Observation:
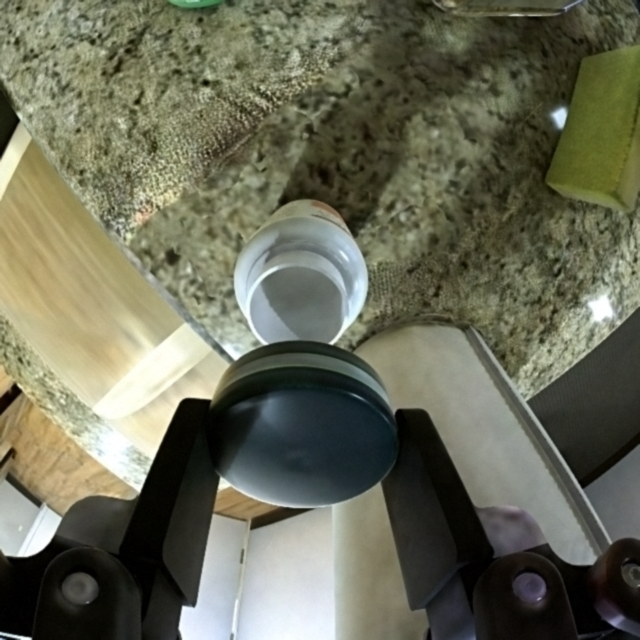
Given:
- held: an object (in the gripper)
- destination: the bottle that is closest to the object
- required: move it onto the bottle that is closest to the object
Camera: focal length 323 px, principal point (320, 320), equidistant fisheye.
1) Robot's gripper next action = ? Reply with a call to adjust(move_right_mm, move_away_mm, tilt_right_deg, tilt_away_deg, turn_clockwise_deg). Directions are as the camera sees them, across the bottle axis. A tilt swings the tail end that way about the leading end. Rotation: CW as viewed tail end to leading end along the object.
adjust(-3.2, -9.5, 0, 0, 0)
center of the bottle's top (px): (297, 312)
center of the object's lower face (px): (301, 415)
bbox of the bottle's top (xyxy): [245, 262, 349, 356]
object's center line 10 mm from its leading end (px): (300, 447)
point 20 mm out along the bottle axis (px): (293, 346)
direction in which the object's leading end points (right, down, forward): [-0.02, -0.44, 0.90]
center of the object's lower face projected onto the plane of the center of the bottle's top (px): (305, 340)
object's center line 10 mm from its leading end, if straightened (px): (300, 447)
